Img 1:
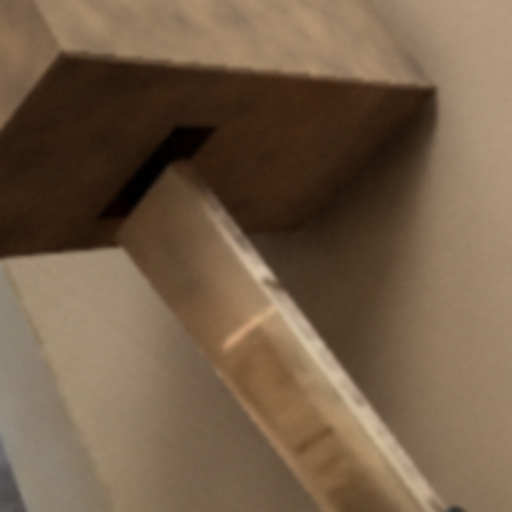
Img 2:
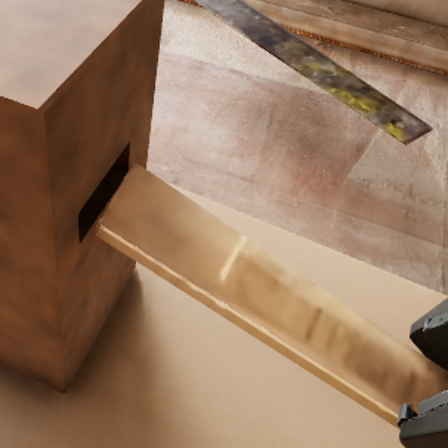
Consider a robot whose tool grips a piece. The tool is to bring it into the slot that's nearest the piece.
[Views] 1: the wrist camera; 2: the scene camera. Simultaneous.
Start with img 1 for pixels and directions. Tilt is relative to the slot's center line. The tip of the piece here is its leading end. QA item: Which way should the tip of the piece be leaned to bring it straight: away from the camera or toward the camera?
The tip should be leaned 13° away from the camera.
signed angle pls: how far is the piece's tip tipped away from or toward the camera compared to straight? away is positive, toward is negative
-13°
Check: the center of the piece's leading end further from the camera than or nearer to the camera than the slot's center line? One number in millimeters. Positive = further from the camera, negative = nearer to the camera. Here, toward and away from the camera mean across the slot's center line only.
0
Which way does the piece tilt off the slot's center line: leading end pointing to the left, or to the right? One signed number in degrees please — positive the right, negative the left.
-7
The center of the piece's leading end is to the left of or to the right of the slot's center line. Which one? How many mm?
Left, 3 mm
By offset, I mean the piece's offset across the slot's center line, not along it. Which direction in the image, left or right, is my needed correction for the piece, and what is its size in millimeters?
Right, 3 mm
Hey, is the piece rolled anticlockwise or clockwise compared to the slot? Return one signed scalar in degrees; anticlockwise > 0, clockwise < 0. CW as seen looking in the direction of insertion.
2
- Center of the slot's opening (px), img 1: (156, 173)
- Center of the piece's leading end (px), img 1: (146, 191)
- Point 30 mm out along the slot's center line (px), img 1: (257, 343)
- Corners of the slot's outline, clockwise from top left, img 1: (176, 124), (219, 126), (138, 216), (94, 219)
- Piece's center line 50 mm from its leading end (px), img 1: (362, 470)
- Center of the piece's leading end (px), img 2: (111, 193)
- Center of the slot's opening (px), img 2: (105, 190)
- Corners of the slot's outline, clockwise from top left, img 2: (130, 139), (128, 172), (78, 245), (78, 213)
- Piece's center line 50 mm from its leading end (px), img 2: (345, 342)
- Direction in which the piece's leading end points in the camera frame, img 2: [-0.84, -0.54, 0.04]
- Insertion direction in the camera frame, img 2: [-0.91, -0.34, 0.21]
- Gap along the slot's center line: 2 mm
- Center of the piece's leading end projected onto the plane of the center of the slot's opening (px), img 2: (101, 189)
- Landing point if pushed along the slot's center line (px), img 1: (140, 181)
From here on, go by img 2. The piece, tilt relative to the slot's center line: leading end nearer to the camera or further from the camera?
Nearer
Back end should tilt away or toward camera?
toward
